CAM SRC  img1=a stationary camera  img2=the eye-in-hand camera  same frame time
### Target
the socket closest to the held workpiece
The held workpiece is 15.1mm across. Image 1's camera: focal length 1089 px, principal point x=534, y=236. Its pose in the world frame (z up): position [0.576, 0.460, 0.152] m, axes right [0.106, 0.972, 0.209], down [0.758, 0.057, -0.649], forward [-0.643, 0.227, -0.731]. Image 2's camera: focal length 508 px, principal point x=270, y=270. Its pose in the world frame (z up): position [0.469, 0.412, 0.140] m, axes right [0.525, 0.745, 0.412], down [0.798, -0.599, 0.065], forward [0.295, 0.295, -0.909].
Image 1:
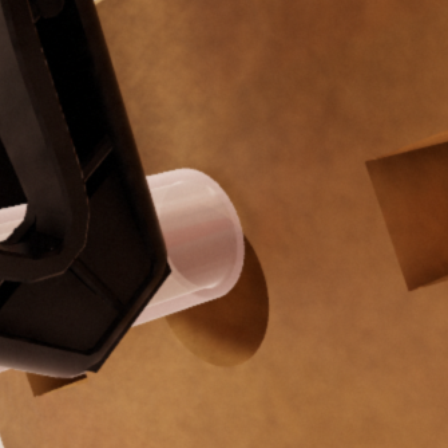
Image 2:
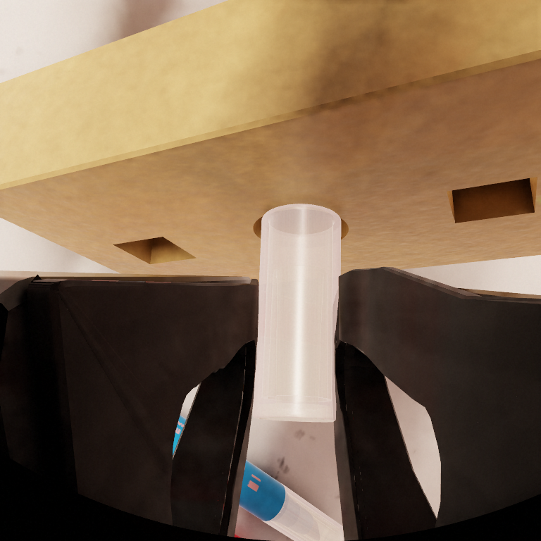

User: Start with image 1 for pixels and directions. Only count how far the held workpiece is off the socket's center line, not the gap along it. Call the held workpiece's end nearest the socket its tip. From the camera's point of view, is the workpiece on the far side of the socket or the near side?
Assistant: The near side
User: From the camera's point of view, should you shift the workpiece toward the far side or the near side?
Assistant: The far side
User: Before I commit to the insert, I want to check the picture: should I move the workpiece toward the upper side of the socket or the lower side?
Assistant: Move it toward the lower side in the picture.
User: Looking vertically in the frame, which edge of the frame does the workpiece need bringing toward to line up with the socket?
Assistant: The bottom edge
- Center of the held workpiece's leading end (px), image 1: x=197, y=234
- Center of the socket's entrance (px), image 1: x=208, y=286
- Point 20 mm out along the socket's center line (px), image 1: x=54, y=337
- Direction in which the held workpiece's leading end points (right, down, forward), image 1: [0.53, -0.22, 0.82]
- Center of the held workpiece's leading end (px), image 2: x=301, y=221
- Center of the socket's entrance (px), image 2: x=300, y=230
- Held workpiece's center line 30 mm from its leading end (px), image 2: x=297, y=380
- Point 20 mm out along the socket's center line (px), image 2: x=298, y=326
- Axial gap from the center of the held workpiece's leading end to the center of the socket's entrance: 0.10 cm
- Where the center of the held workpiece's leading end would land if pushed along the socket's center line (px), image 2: x=301, y=216
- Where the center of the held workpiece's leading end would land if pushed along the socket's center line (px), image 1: x=204, y=232
